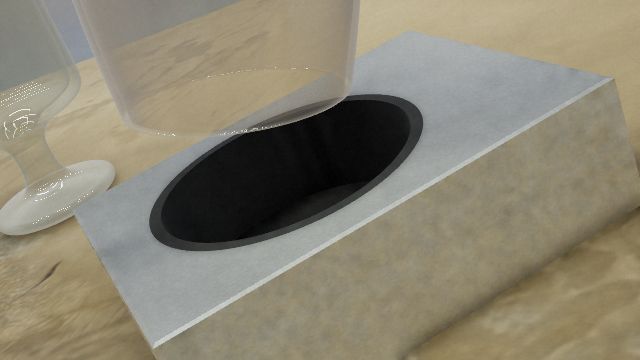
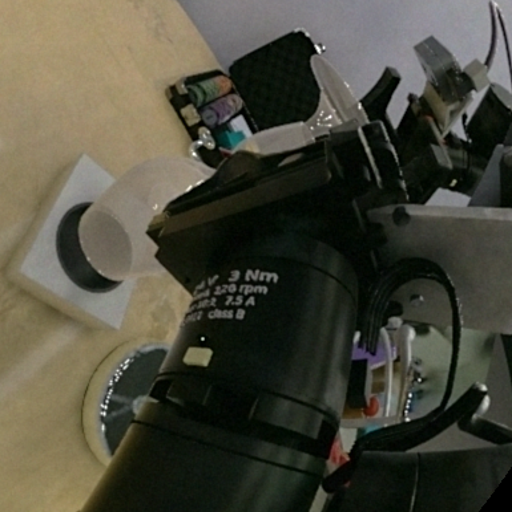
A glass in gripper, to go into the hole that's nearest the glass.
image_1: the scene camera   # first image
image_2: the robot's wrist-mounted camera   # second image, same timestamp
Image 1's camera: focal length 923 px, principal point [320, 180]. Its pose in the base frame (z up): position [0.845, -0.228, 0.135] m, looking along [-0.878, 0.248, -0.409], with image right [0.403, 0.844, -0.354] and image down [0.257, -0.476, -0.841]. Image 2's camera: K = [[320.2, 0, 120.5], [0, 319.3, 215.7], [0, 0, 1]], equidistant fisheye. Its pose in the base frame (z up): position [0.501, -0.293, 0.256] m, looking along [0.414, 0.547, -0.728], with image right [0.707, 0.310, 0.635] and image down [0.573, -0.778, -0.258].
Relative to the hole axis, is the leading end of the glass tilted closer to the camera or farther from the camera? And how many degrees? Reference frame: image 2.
12° closer
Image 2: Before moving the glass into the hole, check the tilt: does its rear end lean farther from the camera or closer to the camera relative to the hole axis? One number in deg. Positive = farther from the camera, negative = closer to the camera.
+12
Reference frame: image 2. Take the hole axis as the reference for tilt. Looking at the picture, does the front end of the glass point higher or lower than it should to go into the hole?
lower
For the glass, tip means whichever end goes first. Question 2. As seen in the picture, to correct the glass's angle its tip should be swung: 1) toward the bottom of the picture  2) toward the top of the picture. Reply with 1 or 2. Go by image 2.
2
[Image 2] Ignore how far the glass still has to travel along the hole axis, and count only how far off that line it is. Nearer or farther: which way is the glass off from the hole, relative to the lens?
Nearer
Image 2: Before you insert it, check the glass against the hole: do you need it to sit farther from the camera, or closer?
Farther
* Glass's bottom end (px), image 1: [238, 100]
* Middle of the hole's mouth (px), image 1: [283, 164]
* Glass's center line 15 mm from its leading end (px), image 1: [229, 45]
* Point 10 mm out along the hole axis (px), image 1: [269, 133]
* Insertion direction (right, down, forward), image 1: [0.35, 0.84, 0.41]
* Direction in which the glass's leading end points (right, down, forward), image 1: [0.12, 0.93, 0.35]
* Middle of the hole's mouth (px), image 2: [96, 246]
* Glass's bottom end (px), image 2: [108, 243]
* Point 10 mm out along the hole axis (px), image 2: [103, 244]
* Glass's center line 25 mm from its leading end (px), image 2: [131, 231]
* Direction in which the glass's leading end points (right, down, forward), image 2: [-0.71, 0.43, 0.56]
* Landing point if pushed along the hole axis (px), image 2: [93, 248]
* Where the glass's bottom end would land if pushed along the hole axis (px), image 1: [268, 169]
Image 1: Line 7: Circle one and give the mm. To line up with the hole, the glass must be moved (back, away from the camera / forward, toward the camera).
Forward, toward the camera, 1.7 mm
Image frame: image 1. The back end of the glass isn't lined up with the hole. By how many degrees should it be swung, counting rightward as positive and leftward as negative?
-15°
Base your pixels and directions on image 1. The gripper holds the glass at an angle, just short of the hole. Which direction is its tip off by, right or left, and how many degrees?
Left, 15 degrees
